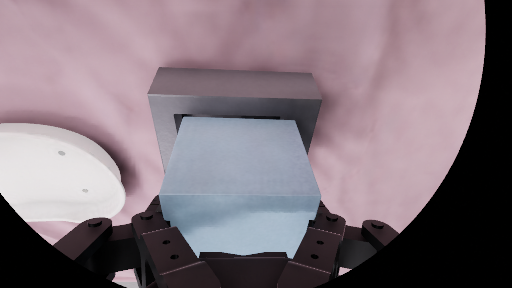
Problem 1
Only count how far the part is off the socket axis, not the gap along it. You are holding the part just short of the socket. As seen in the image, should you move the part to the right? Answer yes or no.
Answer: No

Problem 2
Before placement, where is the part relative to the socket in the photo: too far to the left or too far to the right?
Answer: It's too far to the right.

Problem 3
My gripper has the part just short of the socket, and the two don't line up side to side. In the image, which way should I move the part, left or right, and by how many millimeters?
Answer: Left, 5.2 mm

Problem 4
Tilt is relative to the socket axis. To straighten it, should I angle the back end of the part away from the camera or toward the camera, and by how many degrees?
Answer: Away from the camera, 8 degrees

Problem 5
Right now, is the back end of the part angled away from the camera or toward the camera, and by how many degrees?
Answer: Toward the camera, 8 degrees
